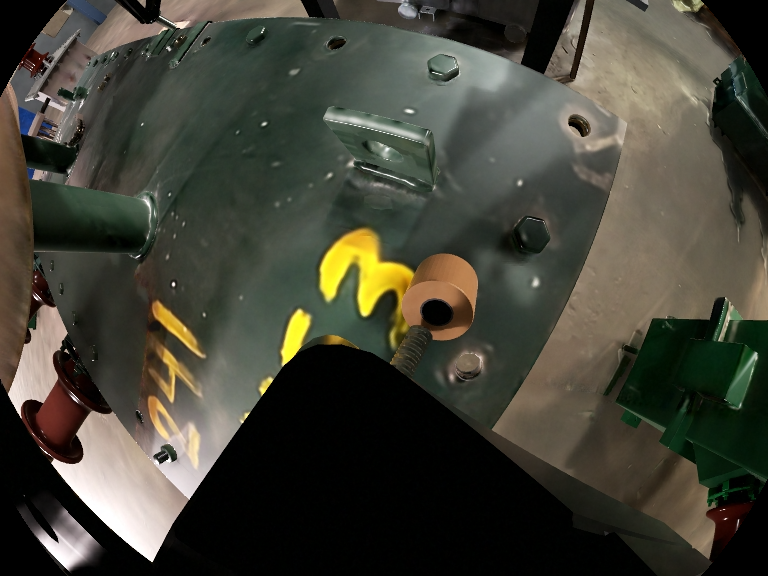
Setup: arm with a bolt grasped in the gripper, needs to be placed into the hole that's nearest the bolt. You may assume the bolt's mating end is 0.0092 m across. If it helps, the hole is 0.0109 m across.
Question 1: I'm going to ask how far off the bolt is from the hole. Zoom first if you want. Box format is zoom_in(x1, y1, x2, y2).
zoom_in(380, 280, 480, 380)
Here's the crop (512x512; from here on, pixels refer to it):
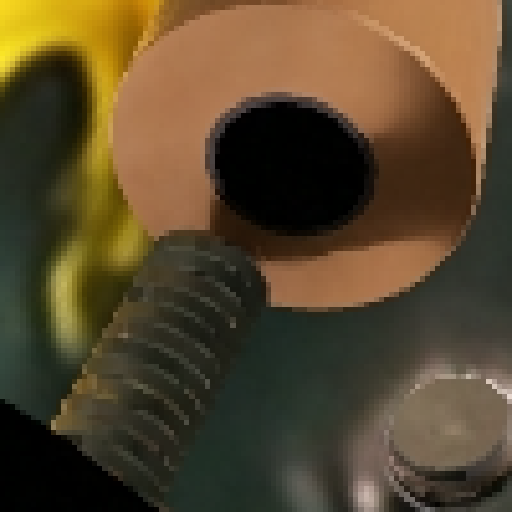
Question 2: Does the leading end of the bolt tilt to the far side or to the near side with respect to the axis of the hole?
Near side
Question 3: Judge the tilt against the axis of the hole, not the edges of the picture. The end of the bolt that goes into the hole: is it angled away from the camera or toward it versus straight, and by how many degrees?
Toward the camera, 19°
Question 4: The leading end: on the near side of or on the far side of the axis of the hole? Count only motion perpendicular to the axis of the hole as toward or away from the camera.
Far side
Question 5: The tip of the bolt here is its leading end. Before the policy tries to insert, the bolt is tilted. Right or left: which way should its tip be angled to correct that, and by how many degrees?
Left, 7 degrees
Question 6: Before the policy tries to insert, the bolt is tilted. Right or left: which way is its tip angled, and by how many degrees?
Right, 7 degrees
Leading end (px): [215, 264]
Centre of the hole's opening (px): [290, 167]
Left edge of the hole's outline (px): [216, 142]
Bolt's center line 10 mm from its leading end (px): [155, 375]
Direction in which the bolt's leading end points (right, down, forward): [0.47, -0.70, 0.53]
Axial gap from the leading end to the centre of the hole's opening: 4 mm
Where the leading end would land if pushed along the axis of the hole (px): [227, 229]
